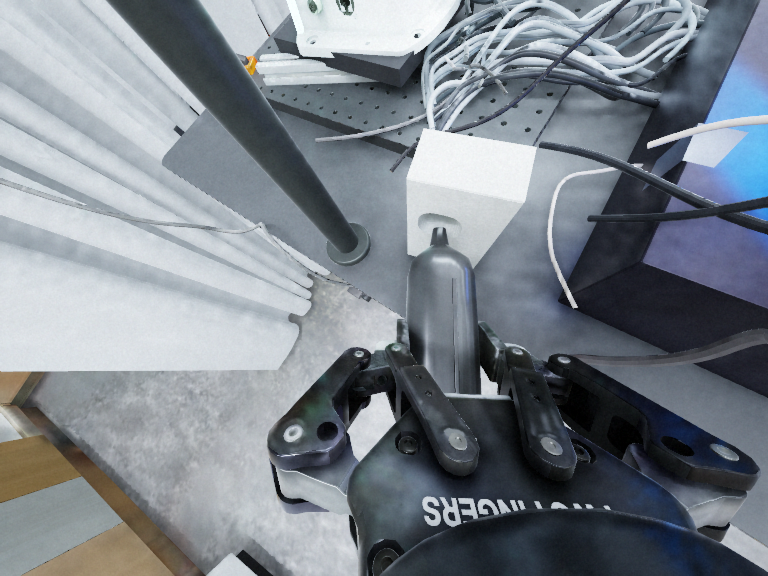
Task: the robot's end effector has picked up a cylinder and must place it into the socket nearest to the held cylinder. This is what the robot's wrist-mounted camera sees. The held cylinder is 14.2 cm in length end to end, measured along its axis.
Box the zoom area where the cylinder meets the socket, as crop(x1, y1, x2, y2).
crop(320, 140, 560, 380)
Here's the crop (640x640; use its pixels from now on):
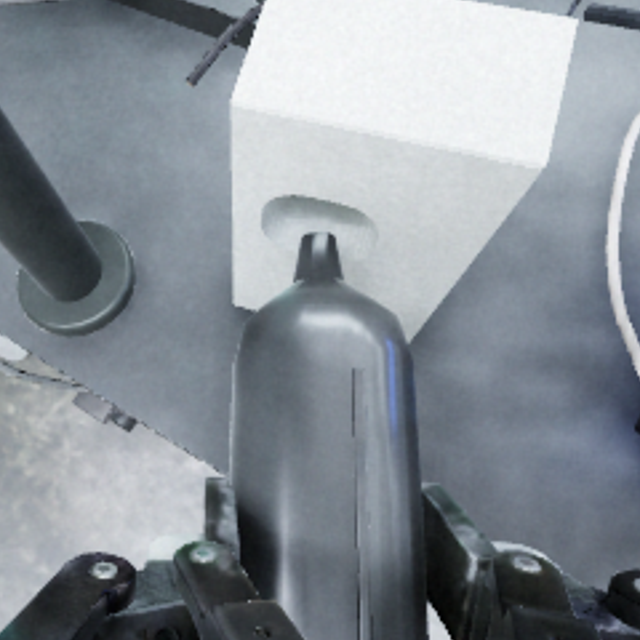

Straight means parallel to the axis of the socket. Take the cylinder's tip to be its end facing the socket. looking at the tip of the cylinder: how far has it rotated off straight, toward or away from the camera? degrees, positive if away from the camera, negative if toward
-2.7°

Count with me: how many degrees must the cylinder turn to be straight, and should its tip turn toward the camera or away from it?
2.7 degrees, away from the camera.

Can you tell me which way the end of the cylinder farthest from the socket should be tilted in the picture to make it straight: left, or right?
Left

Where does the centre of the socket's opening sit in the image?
(317, 230)

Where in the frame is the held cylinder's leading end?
(317, 239)

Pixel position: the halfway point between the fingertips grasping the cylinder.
(315, 510)

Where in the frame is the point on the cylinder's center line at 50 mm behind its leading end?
(319, 417)

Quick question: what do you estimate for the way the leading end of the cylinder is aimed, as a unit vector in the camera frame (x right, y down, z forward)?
[0.04, -0.98, 0.20]

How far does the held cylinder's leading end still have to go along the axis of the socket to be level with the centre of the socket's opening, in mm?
2.7 mm

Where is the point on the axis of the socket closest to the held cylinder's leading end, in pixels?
(315, 239)

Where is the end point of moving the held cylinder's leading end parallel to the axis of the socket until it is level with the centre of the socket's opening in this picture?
(320, 230)

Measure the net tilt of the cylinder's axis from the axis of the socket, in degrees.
16.1°
